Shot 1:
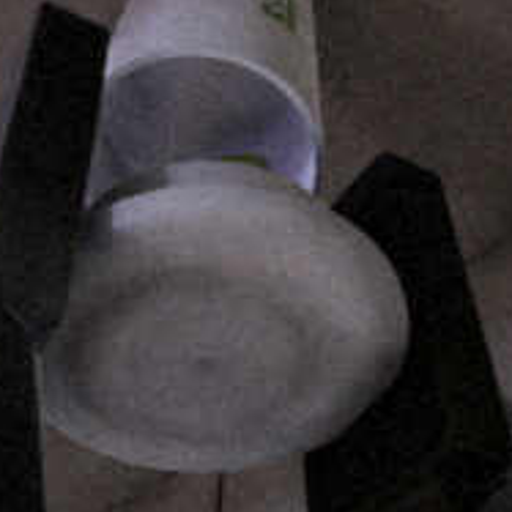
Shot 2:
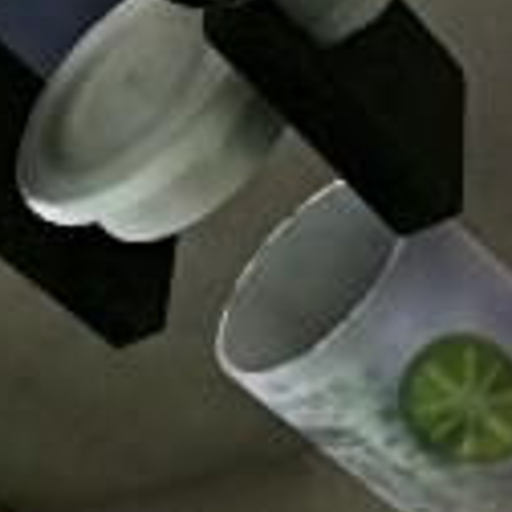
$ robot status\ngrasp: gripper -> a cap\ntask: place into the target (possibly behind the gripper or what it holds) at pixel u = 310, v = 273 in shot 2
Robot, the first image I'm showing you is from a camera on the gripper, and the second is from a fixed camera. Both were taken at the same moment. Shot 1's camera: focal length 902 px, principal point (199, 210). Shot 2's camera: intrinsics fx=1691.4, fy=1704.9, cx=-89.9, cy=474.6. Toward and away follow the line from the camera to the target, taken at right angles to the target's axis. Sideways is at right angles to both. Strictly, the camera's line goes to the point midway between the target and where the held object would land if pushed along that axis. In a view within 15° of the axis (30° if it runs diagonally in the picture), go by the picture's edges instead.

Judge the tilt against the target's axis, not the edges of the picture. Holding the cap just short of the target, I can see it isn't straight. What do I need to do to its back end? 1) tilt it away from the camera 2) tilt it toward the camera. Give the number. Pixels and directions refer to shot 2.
1
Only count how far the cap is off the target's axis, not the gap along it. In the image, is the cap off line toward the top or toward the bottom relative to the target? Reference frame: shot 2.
Toward the top
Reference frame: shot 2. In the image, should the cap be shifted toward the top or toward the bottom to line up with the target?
Toward the bottom
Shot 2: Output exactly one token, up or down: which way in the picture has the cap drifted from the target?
up
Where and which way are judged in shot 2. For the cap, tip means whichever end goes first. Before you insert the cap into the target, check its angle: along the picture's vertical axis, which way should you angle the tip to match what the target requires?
Up
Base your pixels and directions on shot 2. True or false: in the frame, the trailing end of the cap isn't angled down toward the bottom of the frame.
True
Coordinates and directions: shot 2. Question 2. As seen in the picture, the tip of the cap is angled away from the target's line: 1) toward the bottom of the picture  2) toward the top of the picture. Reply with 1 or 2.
1
